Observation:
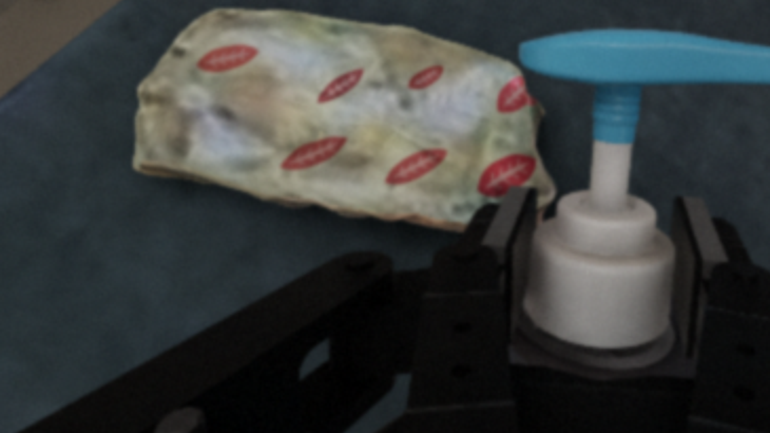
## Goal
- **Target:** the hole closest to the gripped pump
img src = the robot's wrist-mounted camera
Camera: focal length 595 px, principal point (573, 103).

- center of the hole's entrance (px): (591, 313)
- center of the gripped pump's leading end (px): (597, 307)
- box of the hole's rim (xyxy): [522, 277, 659, 358]
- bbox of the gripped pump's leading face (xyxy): [526, 275, 668, 348]
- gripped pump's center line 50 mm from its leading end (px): (616, 110)
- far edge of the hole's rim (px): (599, 281)
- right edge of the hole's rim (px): (659, 332)
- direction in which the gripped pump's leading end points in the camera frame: [-0.08, 0.98, 0.15]
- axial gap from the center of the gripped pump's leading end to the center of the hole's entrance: 5 mm
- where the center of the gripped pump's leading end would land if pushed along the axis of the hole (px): (592, 326)
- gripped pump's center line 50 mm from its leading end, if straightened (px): (642, 115)
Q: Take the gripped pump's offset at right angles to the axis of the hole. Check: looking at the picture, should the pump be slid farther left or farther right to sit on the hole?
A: Farther left
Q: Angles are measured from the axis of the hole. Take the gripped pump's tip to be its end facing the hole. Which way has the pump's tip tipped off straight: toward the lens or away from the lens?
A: Toward the lens, by 1.5°.
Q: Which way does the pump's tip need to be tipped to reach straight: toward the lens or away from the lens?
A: Away from the lens, by 1.5°.
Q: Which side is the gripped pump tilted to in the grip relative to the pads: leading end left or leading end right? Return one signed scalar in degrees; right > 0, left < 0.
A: -1.9
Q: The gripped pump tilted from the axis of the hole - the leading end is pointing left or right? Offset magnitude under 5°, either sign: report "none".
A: right
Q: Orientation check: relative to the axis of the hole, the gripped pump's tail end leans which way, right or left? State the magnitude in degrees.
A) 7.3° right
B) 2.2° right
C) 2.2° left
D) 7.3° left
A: D
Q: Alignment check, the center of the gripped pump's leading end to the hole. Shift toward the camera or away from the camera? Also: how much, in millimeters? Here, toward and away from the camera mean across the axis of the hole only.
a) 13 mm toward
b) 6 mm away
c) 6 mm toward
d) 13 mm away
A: b
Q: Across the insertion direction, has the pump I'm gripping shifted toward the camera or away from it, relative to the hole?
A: It has shifted toward the camera.
